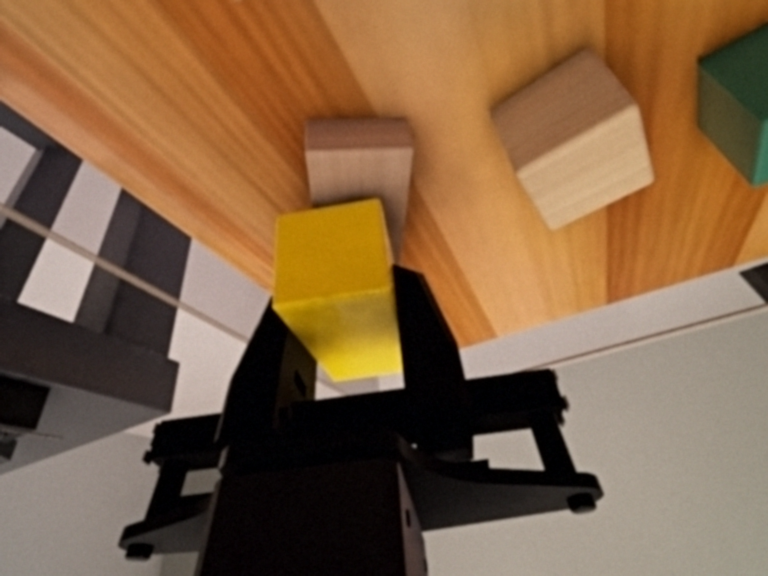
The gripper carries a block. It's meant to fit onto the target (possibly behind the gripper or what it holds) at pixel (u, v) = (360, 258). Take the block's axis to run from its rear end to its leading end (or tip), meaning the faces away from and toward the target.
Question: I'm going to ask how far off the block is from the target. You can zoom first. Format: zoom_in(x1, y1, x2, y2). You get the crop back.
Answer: zoom_in(230, 0, 630, 400)
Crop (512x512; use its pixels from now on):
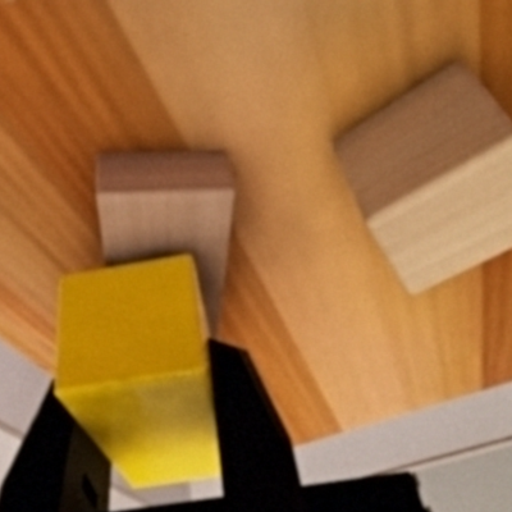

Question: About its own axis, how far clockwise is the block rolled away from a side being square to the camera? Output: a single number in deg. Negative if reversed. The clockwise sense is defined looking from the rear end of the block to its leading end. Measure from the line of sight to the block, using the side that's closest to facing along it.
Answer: -10

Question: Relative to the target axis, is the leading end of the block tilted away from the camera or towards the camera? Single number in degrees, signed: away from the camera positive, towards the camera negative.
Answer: -4

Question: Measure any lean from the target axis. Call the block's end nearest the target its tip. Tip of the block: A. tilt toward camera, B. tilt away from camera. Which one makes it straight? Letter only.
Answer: B

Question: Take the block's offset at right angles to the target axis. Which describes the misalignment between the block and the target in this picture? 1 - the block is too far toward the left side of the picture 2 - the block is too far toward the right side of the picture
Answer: 1

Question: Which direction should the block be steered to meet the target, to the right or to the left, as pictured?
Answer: It should be steered to the right.

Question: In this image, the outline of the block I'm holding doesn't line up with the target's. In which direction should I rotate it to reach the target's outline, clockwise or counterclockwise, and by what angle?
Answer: Clockwise, 11°.

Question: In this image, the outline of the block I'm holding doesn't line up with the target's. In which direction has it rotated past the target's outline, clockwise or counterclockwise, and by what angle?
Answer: Counterclockwise, 11°.

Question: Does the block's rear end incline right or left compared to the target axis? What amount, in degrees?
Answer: left, 1 degree
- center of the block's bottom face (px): (154, 339)
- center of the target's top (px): (167, 330)
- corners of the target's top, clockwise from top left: (94, 193), (238, 189), (209, 409), (124, 416)
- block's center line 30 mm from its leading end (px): (161, 442)
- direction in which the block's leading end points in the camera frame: [-0.10, -0.86, 0.51]
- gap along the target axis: 2.9 mm
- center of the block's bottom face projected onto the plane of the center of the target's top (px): (153, 330)
